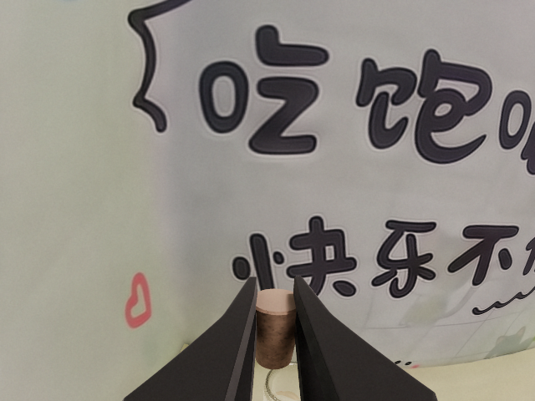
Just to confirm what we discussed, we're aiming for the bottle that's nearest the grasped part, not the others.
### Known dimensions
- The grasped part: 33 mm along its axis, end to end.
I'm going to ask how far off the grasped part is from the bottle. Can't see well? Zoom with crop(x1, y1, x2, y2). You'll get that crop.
crop(200, 261, 340, 401)
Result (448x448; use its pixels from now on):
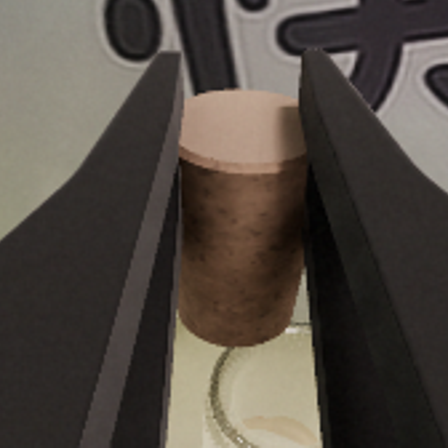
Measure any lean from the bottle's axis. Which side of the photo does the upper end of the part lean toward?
The left.
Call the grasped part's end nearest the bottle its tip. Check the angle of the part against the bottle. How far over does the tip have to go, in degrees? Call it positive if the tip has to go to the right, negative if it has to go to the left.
-4.4°
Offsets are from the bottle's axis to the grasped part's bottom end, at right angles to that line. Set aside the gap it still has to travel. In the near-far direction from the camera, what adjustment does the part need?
Move it nearer the camera.
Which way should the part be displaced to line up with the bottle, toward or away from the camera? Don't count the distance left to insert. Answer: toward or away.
toward
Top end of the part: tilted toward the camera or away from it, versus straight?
Away
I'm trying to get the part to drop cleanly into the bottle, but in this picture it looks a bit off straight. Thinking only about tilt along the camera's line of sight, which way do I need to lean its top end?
Toward the camera
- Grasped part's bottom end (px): x=235, y=314
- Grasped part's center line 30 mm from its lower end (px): x=244, y=146
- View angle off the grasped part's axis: 49.2 degrees
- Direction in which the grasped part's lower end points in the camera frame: [-0.03, 0.99, 0.11]
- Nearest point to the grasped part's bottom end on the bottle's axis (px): x=309, y=342
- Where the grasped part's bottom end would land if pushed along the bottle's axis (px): x=229, y=362
